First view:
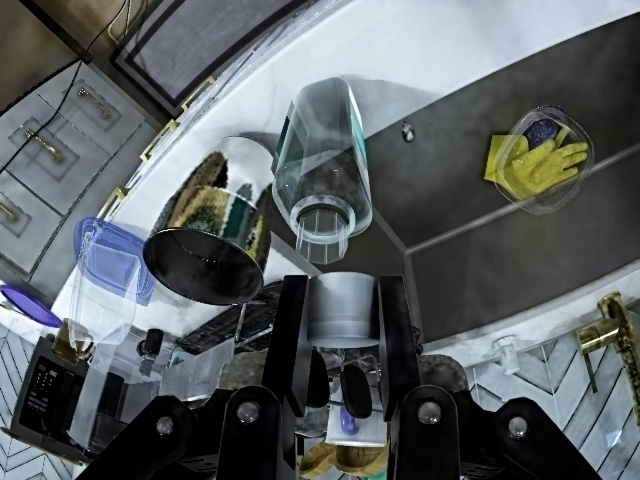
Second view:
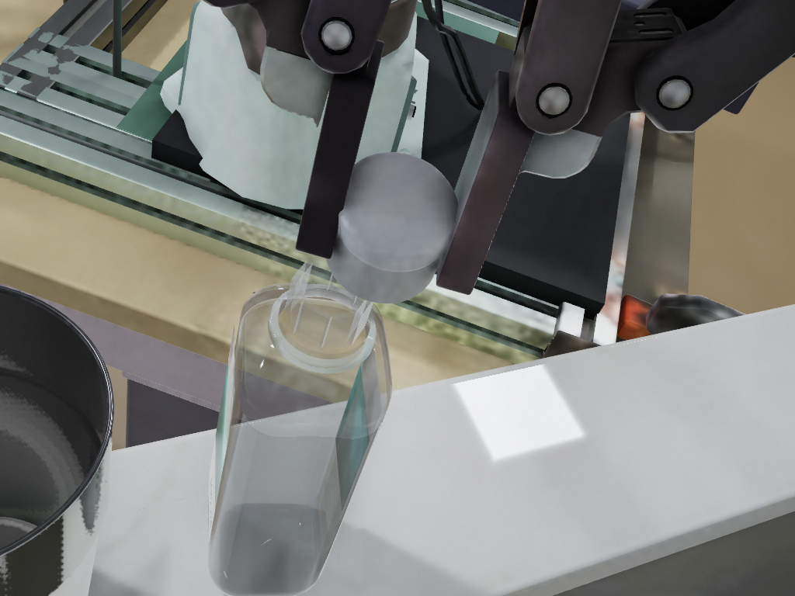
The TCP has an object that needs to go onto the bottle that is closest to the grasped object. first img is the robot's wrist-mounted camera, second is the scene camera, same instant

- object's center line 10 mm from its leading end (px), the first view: [342, 315]
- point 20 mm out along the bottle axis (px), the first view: [318, 299]
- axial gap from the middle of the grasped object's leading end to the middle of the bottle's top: 14 mm
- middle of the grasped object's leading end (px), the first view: [342, 284]
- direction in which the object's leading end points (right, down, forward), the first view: [0.02, -0.89, 0.45]

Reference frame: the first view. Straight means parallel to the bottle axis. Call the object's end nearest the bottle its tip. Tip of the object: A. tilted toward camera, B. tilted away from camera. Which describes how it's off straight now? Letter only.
A

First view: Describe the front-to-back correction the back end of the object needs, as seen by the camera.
Leaning toward the camera

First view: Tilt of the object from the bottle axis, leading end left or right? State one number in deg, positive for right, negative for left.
-1.3
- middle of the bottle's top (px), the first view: [321, 249]
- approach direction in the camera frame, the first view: [0.05, -0.75, 0.66]
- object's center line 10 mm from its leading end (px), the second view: [390, 227]
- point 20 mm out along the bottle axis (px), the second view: [352, 220]
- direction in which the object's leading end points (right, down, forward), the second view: [-0.19, 0.45, 0.87]
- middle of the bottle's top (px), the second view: [333, 286]
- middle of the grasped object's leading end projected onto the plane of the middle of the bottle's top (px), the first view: [342, 250]
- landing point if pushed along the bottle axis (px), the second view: [366, 298]

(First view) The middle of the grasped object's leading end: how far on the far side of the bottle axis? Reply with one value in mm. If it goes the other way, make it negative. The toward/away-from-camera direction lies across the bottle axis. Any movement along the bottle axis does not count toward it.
0

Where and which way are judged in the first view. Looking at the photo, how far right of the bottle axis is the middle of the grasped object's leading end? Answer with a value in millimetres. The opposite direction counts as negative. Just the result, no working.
7

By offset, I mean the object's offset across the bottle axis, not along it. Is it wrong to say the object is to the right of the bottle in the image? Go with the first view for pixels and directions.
No
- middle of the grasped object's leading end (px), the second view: [381, 253]
